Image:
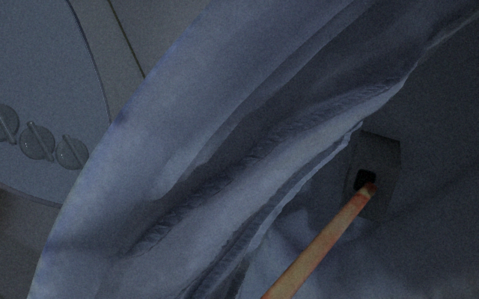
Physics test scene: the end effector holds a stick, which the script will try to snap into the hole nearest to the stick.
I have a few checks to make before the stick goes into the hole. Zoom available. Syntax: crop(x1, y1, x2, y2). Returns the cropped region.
crop(320, 130, 420, 230)
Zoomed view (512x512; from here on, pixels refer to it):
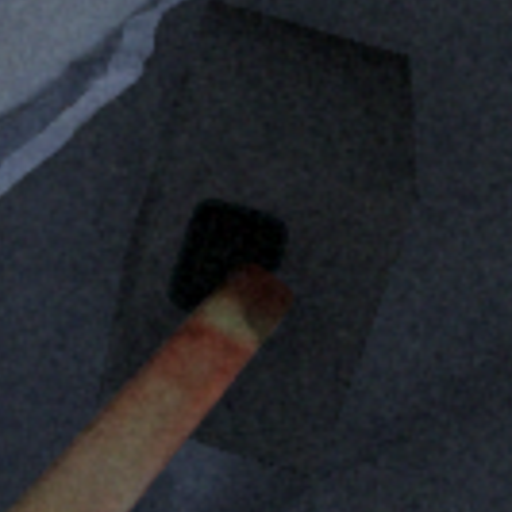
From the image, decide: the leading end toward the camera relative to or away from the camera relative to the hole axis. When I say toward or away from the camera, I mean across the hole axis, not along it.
away
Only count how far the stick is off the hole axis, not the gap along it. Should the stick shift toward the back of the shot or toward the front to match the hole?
Toward the front
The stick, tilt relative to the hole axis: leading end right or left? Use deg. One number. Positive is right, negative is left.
12
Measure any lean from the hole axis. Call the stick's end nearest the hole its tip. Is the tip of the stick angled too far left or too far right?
Too far right
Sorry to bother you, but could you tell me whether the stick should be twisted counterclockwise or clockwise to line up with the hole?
Counterclockwise
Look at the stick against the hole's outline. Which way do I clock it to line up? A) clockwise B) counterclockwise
B
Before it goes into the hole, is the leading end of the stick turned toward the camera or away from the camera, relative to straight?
away
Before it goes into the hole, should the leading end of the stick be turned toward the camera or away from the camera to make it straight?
toward
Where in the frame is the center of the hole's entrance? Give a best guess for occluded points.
(227, 263)
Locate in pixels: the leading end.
(259, 291)
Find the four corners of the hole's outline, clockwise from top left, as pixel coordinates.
(201, 200), (287, 226), (252, 325), (168, 299)
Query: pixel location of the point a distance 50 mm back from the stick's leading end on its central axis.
(121, 454)
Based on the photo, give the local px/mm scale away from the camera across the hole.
8.8
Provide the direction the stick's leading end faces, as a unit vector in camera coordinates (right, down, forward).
[0.45, -0.22, 0.86]
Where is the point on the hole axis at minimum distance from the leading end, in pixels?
(225, 276)
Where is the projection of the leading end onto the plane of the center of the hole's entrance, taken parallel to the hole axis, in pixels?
(260, 279)
